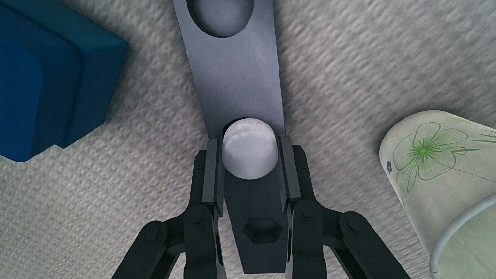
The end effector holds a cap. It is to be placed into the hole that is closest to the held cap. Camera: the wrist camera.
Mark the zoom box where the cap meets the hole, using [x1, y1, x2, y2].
[190, 60, 320, 190]
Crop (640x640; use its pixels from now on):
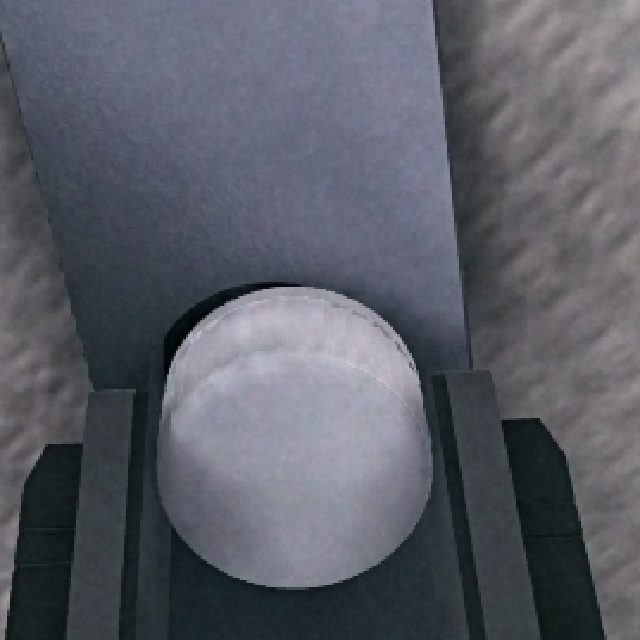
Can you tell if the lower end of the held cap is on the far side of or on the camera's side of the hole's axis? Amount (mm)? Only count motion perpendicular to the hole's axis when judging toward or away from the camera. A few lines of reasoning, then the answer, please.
Leading end at (292,405), hole at (276,403)
Gap along the axis ≈ 1.7 mm
Pushed straight in, it lands at (293,398)
Its miss has a component of 7.7 px towards the camera
Scale that way ≈ 7.0 px/mm
Offset = 7.7 / 7.0 = 1.1 mm
Answer: Camera's side, 1.1 mm
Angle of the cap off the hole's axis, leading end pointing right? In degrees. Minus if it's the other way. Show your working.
Leading end at (292,405)
10 mm back along its center line: (293,444)
If it were straight, that would be at (285,445)
The difference has a component of 7.6 px right
At about 8.52 px/mm, that's 7.6 / 8.52 = 0.9 mm
Its rear end leans asin(0.9 / 10) = 5° that way, so its leading end points left
Answer: -5
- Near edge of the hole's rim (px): (297,284)
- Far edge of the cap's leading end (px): (272,512)
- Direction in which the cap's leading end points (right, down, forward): [-0.01, -0.45, 0.89]
